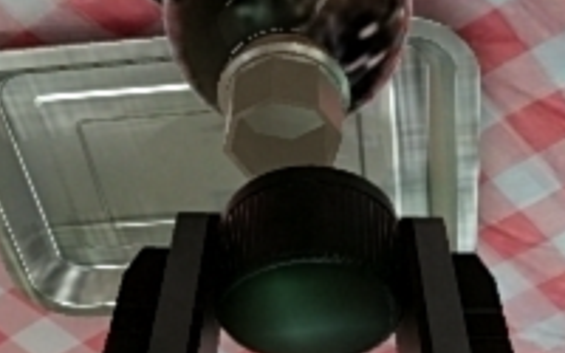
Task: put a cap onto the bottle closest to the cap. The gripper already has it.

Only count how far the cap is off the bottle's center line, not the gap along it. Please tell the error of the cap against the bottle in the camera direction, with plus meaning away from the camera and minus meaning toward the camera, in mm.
-6.0 mm

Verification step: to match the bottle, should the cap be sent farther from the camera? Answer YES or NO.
YES

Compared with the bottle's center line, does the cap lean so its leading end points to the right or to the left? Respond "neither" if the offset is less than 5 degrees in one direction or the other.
neither

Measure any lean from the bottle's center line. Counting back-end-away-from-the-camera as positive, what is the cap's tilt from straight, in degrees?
3 degrees

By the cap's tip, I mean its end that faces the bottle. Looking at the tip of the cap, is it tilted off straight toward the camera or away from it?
Toward
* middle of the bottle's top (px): (282,144)
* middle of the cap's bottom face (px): (310,224)
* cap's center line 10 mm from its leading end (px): (309,275)
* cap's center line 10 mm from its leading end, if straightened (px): (310,273)
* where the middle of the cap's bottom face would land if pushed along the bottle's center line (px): (309,121)
